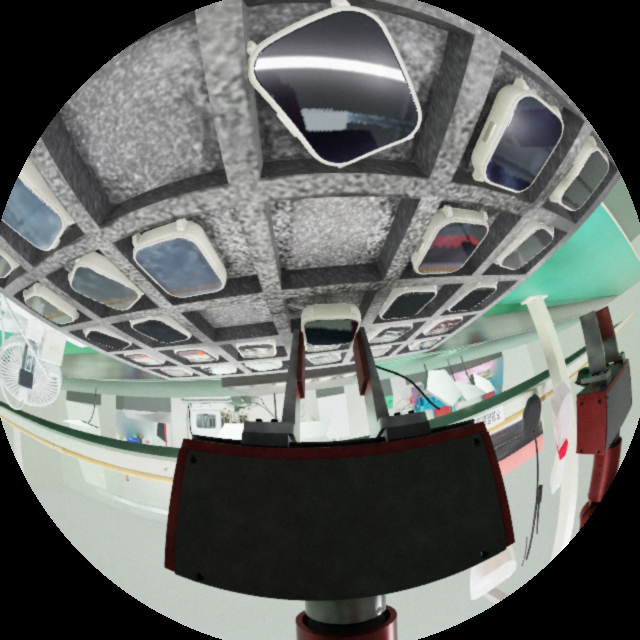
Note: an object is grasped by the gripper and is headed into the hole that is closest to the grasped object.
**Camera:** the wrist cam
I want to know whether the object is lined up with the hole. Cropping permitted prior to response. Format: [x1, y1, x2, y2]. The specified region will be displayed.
[230, 220, 390, 380]
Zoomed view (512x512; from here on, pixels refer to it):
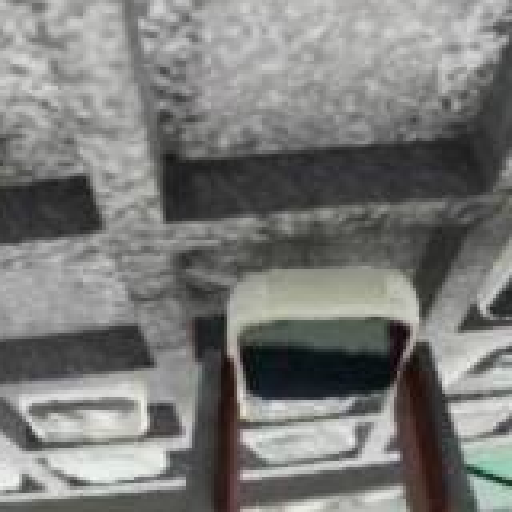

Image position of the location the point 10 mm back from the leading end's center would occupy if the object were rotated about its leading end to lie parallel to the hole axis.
x=326, y=355

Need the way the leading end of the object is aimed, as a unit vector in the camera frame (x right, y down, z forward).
[-0.03, -0.90, 0.44]

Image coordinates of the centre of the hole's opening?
x=315, y=302

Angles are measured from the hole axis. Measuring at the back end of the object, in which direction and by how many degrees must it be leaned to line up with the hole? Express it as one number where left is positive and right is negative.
-5.5°

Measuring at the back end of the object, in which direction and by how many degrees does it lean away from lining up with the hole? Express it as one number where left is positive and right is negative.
+5.5°

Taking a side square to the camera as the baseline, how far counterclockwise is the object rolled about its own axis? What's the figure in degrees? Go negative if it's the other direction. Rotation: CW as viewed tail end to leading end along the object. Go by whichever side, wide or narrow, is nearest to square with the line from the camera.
-3.3

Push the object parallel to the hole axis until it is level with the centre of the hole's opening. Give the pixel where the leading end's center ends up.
x=317, y=302

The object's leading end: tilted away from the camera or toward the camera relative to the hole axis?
Away

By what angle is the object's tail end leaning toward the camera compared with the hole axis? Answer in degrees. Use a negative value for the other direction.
3.0
